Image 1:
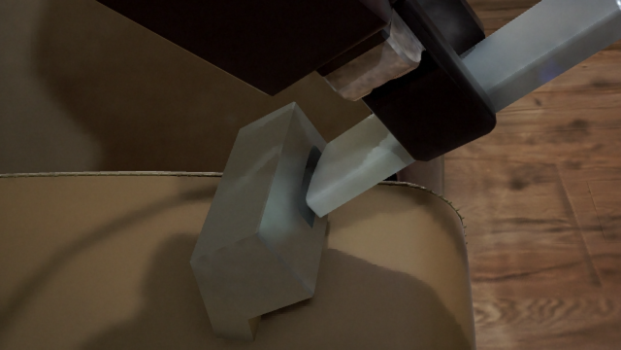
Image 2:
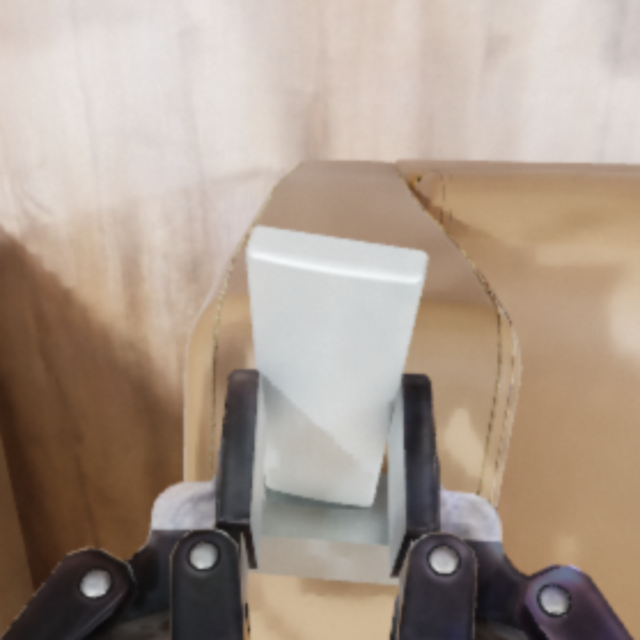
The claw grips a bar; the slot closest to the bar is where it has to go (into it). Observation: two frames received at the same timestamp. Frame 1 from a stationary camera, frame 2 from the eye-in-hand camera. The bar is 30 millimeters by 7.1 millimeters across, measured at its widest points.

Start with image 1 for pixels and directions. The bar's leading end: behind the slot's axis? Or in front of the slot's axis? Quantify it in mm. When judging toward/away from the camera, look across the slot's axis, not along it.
1 mm in front

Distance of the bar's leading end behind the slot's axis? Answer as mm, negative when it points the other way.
-1

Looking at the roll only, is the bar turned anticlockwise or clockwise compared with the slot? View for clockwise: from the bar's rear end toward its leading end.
clockwise

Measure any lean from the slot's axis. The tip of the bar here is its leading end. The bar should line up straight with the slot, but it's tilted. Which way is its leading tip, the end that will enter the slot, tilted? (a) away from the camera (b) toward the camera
a

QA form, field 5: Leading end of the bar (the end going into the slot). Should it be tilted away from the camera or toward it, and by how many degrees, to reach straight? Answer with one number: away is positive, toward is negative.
-6°

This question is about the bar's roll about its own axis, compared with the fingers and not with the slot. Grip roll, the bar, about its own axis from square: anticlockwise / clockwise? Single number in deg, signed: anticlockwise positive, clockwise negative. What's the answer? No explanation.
-9
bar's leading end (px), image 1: x=321, y=178
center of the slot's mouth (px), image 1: x=312, y=182
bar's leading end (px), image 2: x=319, y=489
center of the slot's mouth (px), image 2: x=317, y=495
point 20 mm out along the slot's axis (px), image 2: x=318, y=451
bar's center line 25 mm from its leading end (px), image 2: x=322, y=445
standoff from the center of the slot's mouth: 4 mm
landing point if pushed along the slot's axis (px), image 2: x=319, y=497
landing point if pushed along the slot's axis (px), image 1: x=310, y=182

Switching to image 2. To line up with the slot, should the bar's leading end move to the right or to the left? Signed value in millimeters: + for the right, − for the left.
-1

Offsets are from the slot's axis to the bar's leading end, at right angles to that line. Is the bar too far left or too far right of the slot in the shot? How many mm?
Right, 1 mm
